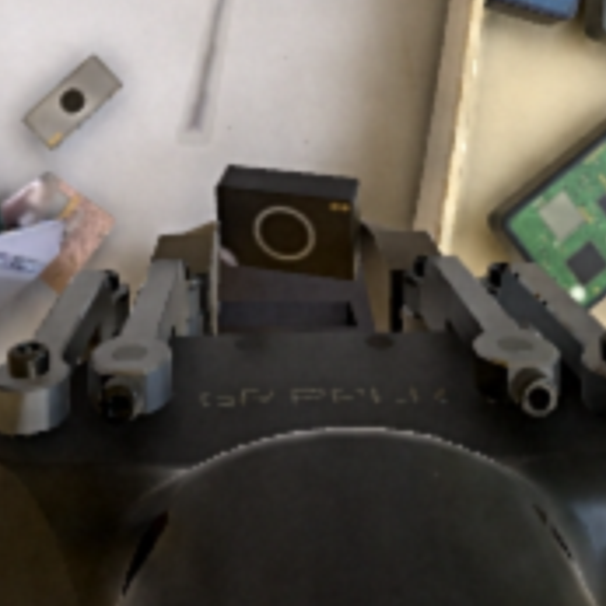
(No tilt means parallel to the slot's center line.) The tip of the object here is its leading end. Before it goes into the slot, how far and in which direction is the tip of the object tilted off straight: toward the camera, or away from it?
8° away from the camera

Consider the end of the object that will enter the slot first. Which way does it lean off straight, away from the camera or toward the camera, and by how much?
Away from the camera, 8°

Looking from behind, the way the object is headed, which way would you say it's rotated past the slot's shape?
Clockwise.

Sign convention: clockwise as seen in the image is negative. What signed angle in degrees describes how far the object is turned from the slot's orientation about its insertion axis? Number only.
-19

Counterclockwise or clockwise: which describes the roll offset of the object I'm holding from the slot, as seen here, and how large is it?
Clockwise, 19°.

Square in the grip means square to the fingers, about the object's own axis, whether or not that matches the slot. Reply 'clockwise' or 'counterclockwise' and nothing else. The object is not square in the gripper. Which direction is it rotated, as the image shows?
clockwise

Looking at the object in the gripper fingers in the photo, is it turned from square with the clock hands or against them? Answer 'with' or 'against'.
with

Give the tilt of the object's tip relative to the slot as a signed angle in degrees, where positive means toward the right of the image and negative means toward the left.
+5°
